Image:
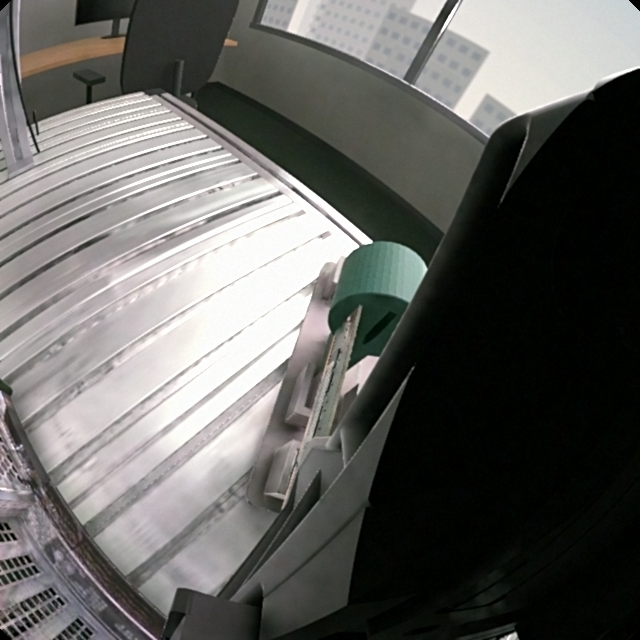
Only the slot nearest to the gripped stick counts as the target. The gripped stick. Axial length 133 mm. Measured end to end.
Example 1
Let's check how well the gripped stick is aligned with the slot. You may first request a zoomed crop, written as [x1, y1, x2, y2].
[260, 240, 490, 470]
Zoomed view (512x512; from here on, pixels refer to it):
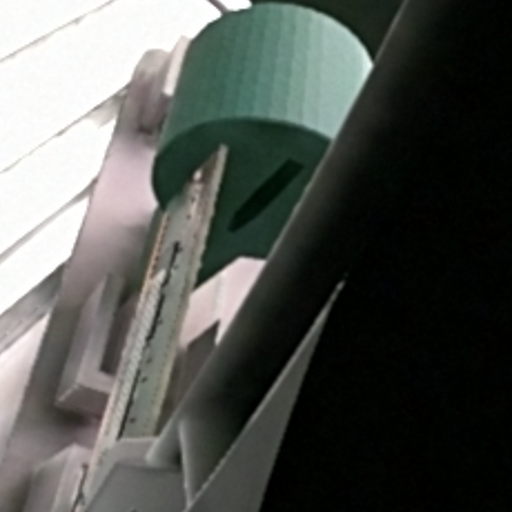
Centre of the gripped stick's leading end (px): [195, 177]
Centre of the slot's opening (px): [260, 199]
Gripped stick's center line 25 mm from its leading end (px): [168, 275]
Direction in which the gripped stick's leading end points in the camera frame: [0.27, -0.81, 0.52]
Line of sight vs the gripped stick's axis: 57°
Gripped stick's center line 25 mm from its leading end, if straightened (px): [172, 271]
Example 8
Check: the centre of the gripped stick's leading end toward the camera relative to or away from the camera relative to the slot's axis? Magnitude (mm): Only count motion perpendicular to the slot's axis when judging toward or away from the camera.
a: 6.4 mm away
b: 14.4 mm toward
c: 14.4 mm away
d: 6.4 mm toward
d
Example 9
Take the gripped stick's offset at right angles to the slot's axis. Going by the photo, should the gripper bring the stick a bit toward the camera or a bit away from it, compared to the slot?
A bit away from the camera, 6.4 mm.
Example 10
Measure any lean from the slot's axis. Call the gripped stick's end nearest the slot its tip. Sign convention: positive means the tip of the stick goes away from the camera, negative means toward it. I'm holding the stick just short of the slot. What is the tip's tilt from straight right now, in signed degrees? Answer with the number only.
-6
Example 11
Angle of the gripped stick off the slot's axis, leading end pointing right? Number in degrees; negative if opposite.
+2
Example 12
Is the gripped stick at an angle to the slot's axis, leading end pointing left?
No
